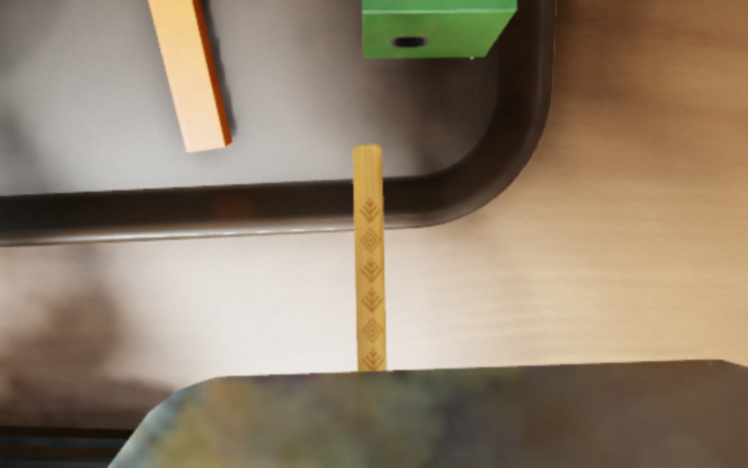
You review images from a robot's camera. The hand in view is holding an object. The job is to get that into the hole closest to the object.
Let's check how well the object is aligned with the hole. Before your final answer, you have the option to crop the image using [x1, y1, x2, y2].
[210, 0, 530, 320]
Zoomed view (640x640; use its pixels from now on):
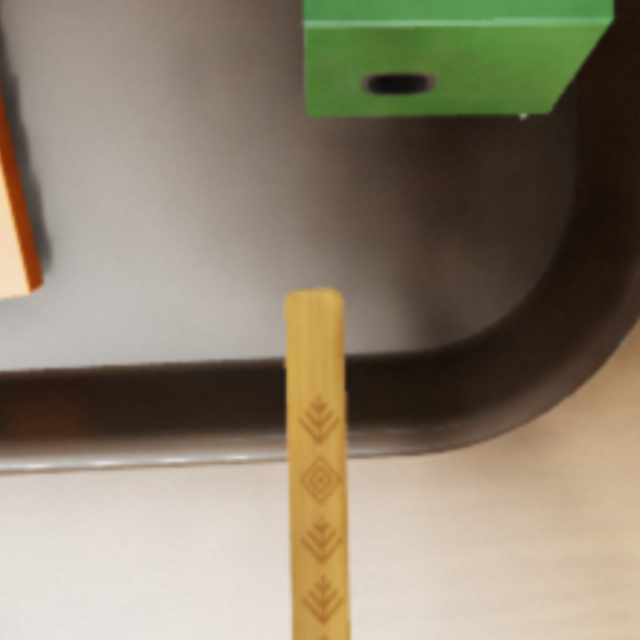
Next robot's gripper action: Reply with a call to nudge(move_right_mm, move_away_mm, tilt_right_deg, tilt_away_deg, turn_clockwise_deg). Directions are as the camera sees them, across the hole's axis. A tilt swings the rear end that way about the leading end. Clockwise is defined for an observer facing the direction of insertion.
nudge(10.7, 10.8, -1, 1, 0)
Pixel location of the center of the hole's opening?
(398, 84)
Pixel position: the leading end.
(313, 291)
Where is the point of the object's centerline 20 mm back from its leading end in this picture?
(317, 460)
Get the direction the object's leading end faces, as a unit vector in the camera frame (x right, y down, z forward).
[-0.02, -1.00, 0.00]
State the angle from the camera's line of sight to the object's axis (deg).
81.6
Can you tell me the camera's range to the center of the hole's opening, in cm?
15.9 cm
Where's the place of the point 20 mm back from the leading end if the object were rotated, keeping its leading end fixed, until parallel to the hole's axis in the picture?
(316, 460)
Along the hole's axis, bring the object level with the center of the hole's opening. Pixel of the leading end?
(310, 58)
